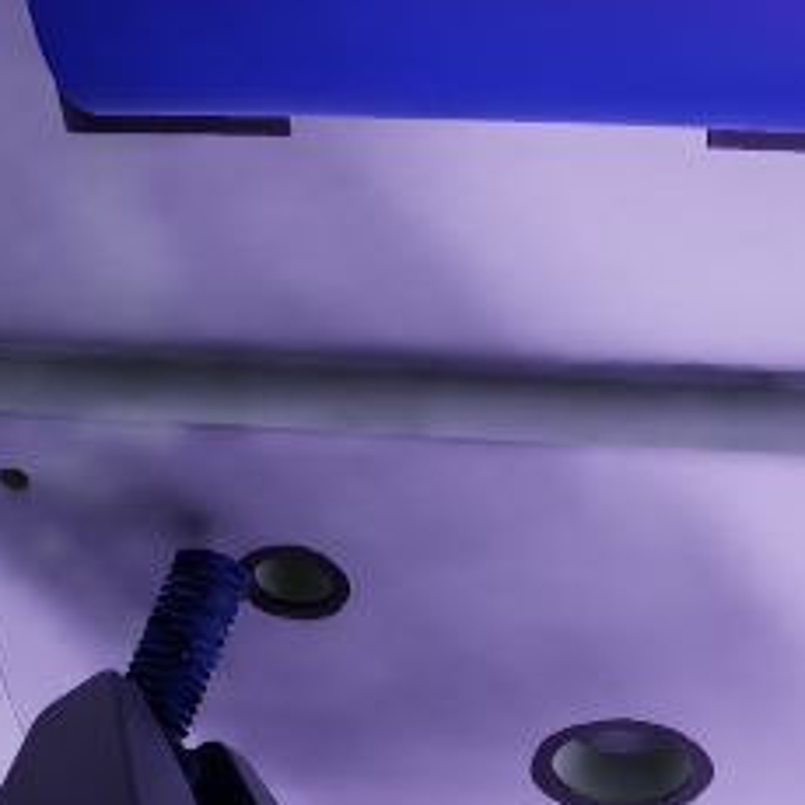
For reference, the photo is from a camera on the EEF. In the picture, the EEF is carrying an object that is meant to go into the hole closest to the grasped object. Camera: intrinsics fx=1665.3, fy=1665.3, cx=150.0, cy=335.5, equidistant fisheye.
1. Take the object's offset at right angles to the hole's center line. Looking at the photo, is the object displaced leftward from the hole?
Yes
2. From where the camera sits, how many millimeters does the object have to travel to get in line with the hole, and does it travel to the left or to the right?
8.5 mm, to the right
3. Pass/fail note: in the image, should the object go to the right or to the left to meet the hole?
To the right
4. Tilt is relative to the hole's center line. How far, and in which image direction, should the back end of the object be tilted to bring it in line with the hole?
7° to the right
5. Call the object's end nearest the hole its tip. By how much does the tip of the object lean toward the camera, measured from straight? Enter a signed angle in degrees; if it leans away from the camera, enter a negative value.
16°
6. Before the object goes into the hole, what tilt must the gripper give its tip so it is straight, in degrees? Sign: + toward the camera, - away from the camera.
-16°
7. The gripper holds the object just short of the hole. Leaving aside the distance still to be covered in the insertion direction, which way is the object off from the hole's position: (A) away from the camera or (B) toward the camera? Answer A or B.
B
